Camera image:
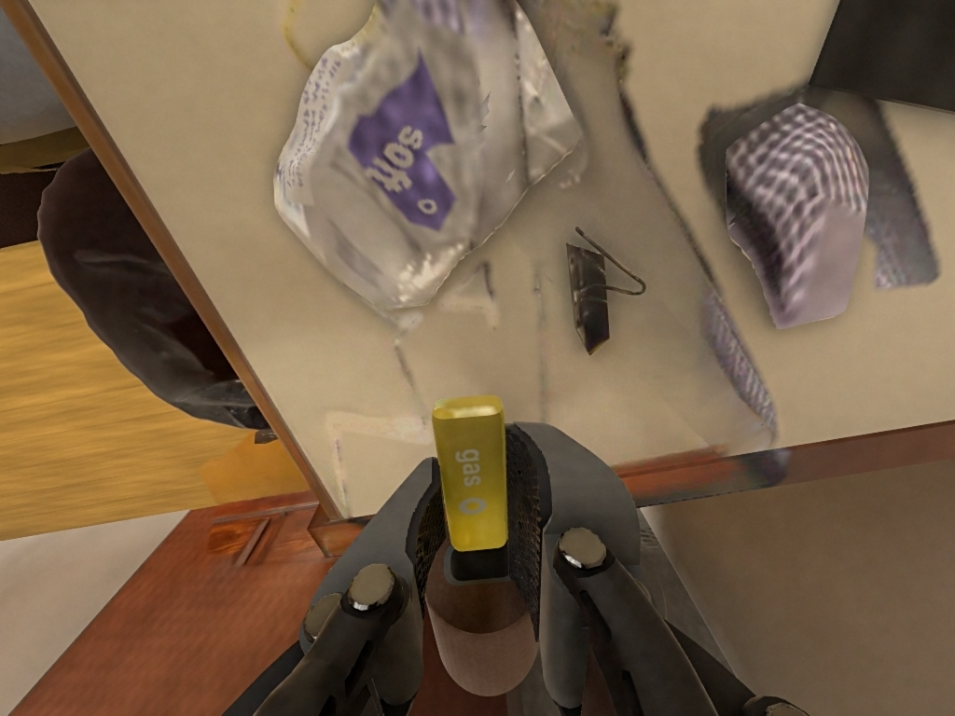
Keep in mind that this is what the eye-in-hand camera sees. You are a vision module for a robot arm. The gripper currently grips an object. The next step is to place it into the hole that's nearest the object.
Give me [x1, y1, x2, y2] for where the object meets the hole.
[310, 350, 630, 670]
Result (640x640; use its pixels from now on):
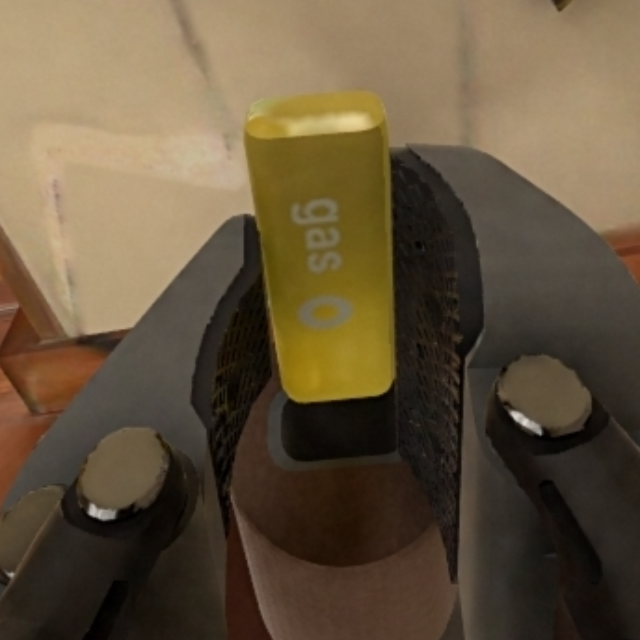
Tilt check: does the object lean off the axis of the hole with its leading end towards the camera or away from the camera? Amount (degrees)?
0.4 degrees towards
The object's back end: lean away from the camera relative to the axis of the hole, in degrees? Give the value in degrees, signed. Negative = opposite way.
0.4
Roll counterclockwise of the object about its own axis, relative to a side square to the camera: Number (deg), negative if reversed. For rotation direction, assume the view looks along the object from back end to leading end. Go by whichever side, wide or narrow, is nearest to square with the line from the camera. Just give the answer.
-1.4
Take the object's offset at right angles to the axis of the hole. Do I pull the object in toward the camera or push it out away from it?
Pull it in toward the camera, 6.6 mm.
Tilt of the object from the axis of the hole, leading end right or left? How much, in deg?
0.1 degrees left
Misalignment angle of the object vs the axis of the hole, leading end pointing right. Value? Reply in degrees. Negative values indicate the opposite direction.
-0.1
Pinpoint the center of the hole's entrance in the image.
(342, 420)
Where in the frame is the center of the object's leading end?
(338, 375)
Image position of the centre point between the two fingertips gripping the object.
(326, 224)
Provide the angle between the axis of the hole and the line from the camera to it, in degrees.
30.2
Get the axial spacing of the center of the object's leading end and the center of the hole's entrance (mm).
3.0
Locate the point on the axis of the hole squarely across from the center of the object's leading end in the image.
(342, 410)
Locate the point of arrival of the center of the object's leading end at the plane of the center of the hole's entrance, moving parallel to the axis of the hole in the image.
(339, 385)
